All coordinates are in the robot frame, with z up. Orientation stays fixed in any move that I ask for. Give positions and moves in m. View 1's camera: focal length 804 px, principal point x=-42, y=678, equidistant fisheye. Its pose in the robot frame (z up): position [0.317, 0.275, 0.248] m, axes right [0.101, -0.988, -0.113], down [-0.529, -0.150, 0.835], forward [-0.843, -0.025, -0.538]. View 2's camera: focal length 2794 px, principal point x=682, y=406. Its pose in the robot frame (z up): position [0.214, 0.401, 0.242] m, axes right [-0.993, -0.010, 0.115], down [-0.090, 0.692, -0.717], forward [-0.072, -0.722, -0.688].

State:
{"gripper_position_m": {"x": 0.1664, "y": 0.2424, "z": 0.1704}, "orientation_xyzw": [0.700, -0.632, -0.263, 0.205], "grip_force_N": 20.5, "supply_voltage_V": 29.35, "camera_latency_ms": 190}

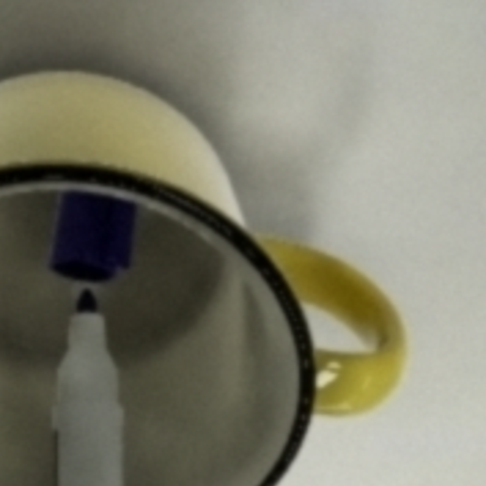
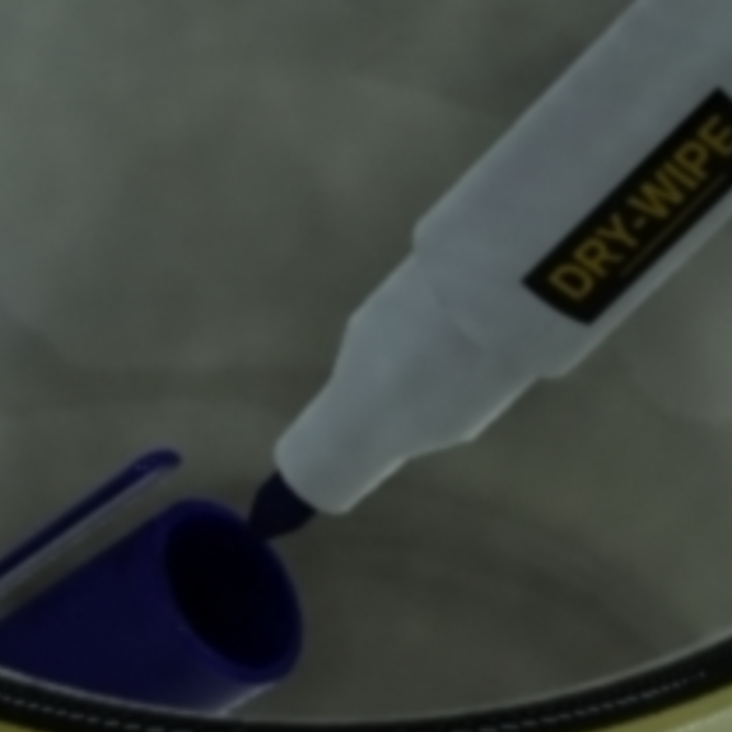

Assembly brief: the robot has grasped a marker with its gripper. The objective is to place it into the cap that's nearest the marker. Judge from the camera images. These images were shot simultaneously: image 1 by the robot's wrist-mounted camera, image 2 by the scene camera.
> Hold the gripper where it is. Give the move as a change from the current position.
{"x": 0.0000, "y": 0.0000, "z": 0.0000}
